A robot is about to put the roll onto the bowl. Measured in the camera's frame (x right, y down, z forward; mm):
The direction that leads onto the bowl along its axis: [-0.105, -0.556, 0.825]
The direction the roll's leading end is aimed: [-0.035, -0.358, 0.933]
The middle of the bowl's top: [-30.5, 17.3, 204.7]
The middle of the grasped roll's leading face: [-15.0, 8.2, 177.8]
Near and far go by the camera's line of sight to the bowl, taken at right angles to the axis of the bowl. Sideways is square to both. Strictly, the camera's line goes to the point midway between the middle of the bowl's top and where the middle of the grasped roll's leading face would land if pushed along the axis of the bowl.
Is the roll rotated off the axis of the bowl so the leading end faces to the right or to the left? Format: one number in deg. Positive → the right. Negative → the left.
+4.6

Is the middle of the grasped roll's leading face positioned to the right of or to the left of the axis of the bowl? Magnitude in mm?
right, 12 mm

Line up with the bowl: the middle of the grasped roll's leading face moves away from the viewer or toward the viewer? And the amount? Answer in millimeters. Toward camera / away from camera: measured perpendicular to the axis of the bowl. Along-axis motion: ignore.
away, 23 mm

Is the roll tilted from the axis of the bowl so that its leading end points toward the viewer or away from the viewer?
away
